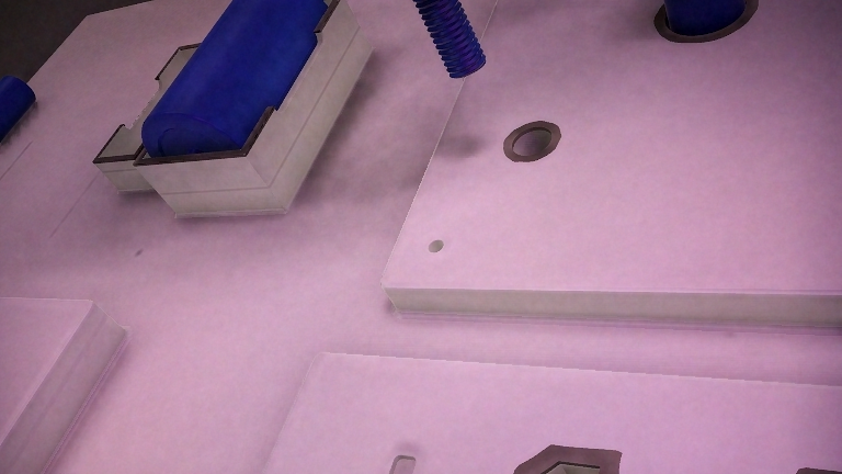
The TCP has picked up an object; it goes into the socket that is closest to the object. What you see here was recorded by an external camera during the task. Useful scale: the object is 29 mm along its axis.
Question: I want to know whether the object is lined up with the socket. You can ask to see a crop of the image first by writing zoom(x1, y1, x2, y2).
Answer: zoom(370, 0, 610, 240)
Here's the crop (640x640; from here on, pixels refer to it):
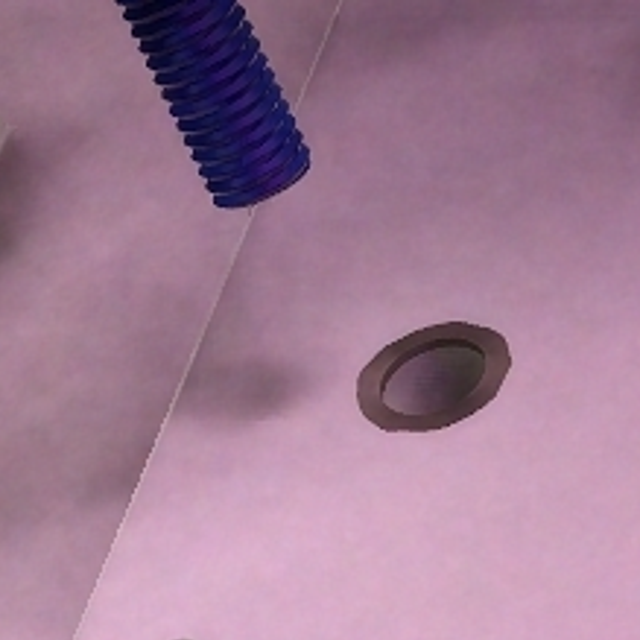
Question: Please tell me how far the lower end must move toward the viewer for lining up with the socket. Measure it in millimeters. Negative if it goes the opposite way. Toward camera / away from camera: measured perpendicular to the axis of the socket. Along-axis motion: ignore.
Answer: 4
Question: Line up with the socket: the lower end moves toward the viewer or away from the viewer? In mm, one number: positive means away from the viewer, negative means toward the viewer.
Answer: -4
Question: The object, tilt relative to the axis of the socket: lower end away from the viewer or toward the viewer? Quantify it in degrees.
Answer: toward, 13°
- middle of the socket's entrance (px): (432, 376)
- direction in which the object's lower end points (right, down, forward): [0.42, 0.77, 0.48]
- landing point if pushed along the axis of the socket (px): (350, 378)
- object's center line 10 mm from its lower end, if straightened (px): (216, 76)
